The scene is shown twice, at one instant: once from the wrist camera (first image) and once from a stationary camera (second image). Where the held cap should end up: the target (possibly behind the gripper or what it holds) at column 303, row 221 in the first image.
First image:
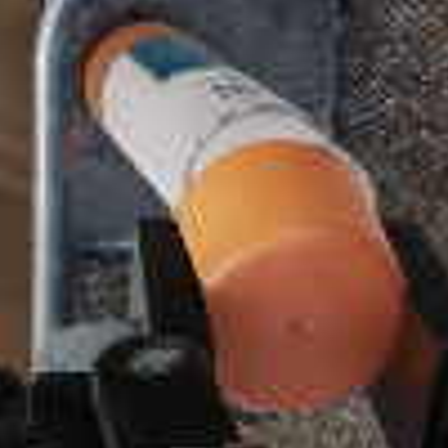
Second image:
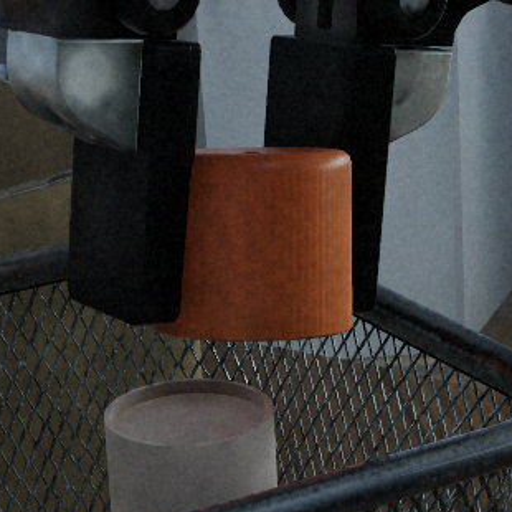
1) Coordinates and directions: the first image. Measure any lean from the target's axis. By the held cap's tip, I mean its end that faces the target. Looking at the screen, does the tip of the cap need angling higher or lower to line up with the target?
Lower
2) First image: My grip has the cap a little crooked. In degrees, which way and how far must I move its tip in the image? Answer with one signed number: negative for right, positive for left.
9°
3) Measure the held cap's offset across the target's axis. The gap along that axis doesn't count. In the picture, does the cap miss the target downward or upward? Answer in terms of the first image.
It misses upward in the picture.
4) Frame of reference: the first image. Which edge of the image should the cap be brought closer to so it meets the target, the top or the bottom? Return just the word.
bottom
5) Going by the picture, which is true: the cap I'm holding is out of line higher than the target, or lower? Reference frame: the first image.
higher
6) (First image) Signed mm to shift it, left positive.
-9 mm
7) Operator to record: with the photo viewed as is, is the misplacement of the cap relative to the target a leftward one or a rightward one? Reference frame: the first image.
Leftward
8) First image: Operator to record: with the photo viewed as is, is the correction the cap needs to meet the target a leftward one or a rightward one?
Rightward
